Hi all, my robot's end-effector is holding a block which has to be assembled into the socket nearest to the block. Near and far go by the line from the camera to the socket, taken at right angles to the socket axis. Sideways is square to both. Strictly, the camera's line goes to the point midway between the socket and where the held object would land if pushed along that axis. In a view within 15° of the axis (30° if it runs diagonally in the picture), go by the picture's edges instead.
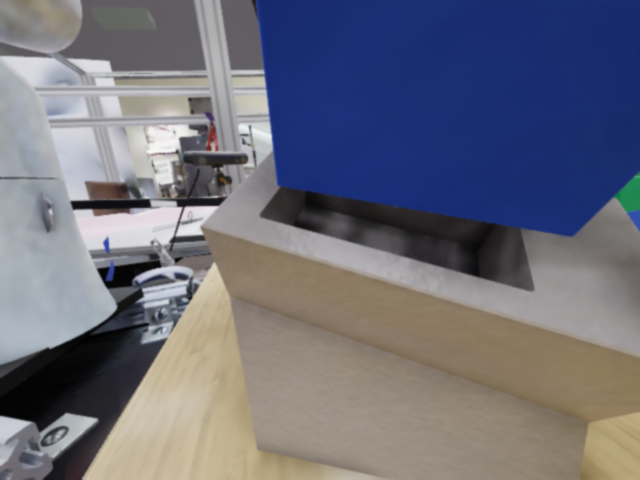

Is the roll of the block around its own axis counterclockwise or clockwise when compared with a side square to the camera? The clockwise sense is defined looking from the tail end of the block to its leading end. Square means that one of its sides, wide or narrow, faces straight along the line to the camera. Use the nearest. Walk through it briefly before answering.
Across its leading end, its midline runs from (296, 154) to (549, 192)
Square to the camera, that would run from (302, 147) to (554, 203)
So it's rolled about 8° counterclockwise
Answer: counterclockwise
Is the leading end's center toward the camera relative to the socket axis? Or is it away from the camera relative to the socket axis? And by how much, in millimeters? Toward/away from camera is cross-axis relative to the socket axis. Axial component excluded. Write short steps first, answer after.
Leading end at (413, 172), socket at (392, 207)
Gap along the axis ≈ 10.0 mm
Pushed straight in, it lands at (403, 202)
Its miss has a component of 7.2 px away from the camera
Scale that way ≈ 2.19 px/mm
Offset = 7.2 / 2.19 = 3.3 mm
Answer: away, 3.3 mm
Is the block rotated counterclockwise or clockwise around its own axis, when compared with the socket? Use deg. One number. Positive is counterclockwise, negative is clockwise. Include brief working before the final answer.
Across its leading end, its midline runs from (296, 154) to (549, 192)
Matched to the socket, that would run from (299, 150) to (552, 199)
So it's rolled about 5° counterclockwise
Answer: 5
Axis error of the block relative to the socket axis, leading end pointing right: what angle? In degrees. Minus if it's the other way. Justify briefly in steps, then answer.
Leading end at (413, 172)
30 mm back along its center line: (460, 22)
If it were straight, that would be at (463, 23)
The difference has a component of 3.0 px left
At about 6.05 px/mm, that's 3.0 / 6.05 = 0.5 mm
Its tail end leans asin(0.5 / 30) = 1° that way, so its leading end points right
Answer: 1
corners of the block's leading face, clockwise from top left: (311, 130), (530, 160), (575, 238), (275, 186)
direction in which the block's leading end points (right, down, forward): [-0.02, 0.69, 0.72]
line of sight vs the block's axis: 60°
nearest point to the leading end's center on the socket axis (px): (402, 176)
